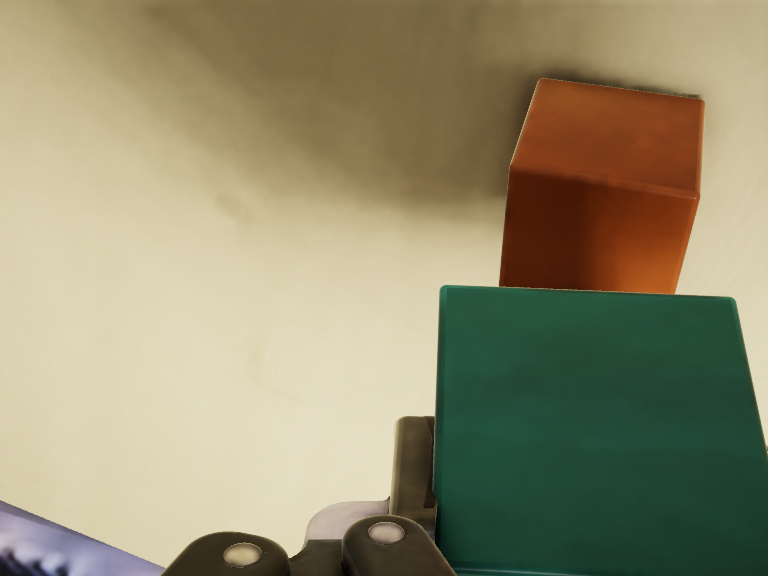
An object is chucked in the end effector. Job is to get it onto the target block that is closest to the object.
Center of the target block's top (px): [590, 252]
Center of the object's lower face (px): [568, 362]
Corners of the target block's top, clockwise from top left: [508, 164], [704, 195], [665, 333], [494, 301]
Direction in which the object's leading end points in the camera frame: [0.07, -0.81, 0.59]
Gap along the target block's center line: 34.5 mm
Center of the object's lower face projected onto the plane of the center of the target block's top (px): [590, 251]
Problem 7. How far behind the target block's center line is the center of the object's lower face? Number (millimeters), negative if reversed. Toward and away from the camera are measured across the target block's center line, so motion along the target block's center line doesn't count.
-0.5
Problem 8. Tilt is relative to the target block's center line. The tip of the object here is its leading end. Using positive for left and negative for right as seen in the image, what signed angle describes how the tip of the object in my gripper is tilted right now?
12°
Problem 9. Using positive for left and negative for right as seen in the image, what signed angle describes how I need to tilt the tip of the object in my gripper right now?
-12°
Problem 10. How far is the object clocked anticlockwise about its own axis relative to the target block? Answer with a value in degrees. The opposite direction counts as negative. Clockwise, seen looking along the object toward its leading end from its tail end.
-1
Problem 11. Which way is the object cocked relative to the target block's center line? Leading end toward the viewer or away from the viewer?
Toward
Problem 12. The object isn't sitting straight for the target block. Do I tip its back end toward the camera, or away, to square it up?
Toward
